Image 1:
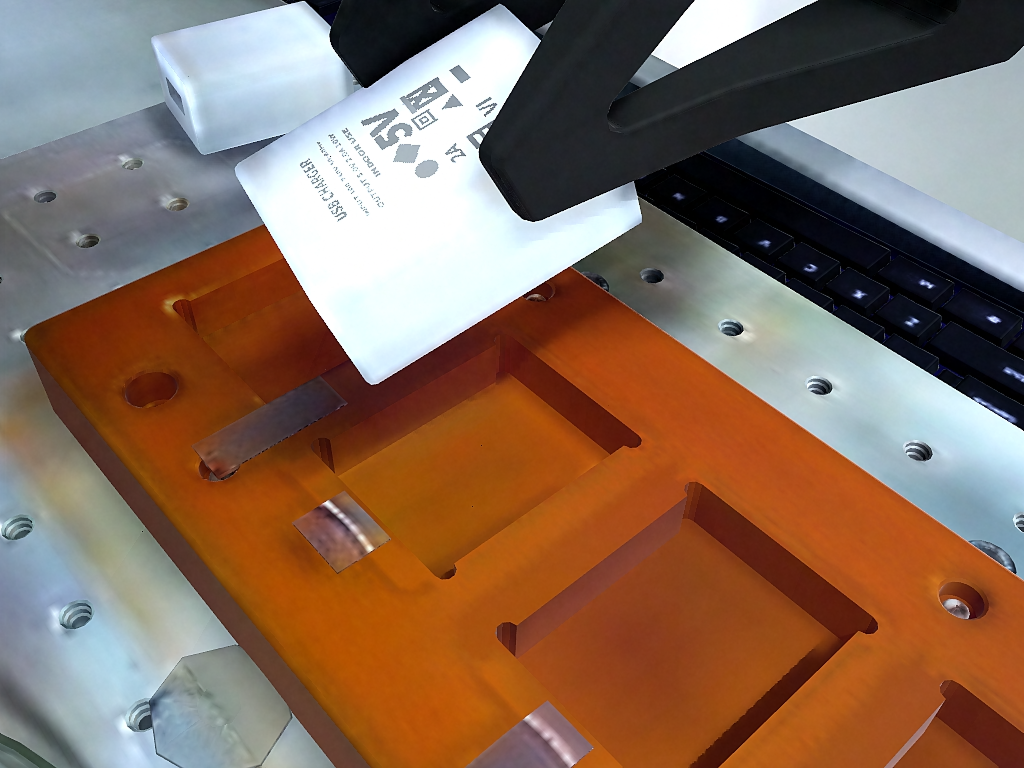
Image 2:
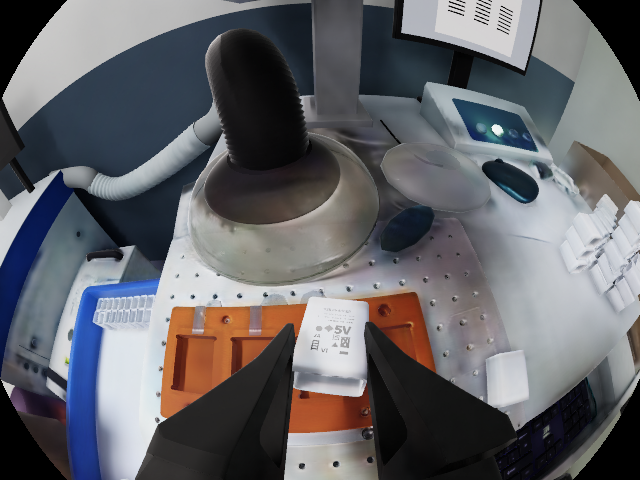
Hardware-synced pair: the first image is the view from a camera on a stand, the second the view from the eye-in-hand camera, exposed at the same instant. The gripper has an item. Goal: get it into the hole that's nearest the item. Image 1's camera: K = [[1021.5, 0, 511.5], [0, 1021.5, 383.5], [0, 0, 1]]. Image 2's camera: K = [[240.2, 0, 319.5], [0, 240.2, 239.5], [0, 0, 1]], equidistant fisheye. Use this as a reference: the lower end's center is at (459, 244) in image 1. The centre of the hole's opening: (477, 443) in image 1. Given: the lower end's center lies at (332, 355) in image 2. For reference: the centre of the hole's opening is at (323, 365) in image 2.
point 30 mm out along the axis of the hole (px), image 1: (477, 316)
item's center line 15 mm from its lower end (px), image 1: (429, 176)
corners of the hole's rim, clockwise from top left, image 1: (305, 445), (506, 331), (646, 440), (441, 584)
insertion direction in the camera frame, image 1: [-0.02, 0.71, 0.70]
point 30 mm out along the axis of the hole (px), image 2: (323, 358)
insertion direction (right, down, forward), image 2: [0.02, 0.61, 0.79]
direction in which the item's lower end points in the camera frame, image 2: [0.02, 0.84, 0.55]
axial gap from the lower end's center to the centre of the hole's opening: 41.1 mm
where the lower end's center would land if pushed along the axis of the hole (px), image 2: (330, 365)
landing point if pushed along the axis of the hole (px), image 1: (462, 426)
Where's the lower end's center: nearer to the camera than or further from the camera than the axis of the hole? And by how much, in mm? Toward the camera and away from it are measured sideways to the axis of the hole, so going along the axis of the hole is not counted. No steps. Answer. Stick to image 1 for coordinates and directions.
4.0 mm further
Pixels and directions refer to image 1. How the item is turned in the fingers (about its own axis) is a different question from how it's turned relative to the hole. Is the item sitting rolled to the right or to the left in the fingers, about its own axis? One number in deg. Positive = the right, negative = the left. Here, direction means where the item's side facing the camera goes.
-9.0
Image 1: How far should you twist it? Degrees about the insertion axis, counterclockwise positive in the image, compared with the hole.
+13.3
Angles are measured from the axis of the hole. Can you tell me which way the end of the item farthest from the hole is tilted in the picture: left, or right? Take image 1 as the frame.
Left
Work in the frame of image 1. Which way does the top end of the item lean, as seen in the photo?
Left
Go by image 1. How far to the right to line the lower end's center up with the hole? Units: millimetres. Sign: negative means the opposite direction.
2.7
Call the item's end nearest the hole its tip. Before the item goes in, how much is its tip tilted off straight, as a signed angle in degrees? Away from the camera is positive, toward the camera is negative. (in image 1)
+11.5°
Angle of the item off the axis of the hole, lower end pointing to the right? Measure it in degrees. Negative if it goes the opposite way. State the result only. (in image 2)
0.0
